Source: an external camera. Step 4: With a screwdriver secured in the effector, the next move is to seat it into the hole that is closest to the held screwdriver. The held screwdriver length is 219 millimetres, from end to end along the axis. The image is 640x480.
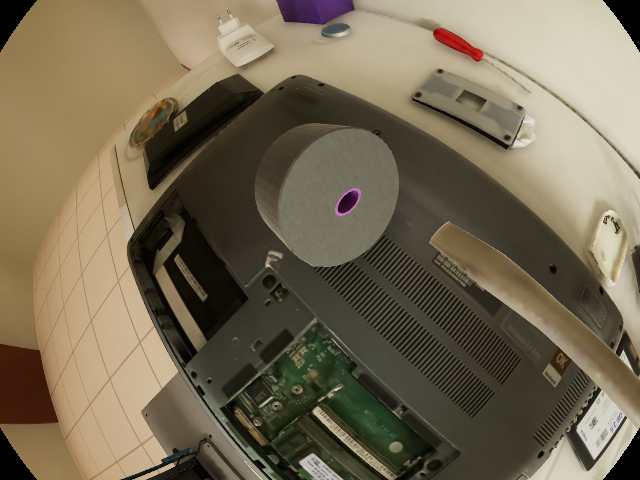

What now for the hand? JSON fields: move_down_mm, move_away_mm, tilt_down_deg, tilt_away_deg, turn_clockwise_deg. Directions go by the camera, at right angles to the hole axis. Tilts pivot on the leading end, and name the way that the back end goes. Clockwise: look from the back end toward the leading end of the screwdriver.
{"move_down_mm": 4.1, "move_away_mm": -1.2, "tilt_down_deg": -5, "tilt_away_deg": -1, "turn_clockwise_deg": 0}
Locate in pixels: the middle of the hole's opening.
[348, 202]
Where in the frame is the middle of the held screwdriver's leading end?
[438, 231]
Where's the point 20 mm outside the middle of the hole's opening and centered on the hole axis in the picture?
[391, 225]
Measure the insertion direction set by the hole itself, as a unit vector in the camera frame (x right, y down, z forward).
[-0.50, -0.42, 0.76]
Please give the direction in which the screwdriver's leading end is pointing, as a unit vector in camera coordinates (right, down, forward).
[-0.47, -0.50, 0.73]
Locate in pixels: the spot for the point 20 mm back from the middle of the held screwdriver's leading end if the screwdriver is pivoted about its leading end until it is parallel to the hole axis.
[509, 271]
